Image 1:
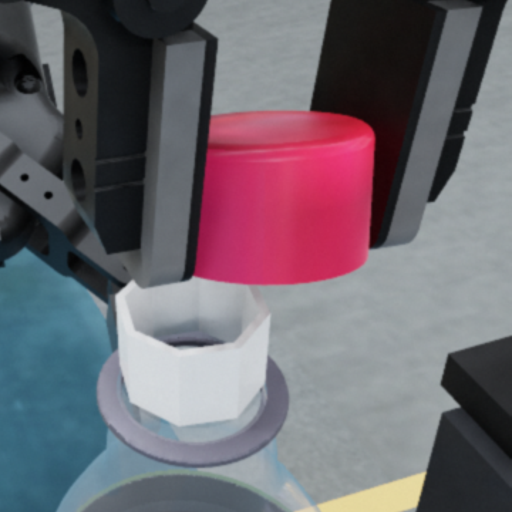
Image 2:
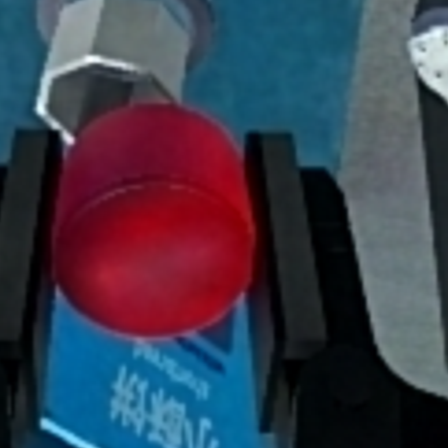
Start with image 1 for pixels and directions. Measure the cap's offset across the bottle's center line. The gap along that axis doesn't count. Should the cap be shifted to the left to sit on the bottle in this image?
Yes
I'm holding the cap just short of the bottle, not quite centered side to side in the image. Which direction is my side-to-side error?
Rightward.
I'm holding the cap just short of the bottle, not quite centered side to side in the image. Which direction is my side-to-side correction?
Leftward.
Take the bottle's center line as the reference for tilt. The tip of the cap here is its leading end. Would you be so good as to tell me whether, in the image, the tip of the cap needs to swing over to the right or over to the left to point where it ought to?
It needs to swing 2° over to the left.
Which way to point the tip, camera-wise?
Away from the camera.
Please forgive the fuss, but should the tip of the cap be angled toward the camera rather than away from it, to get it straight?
No
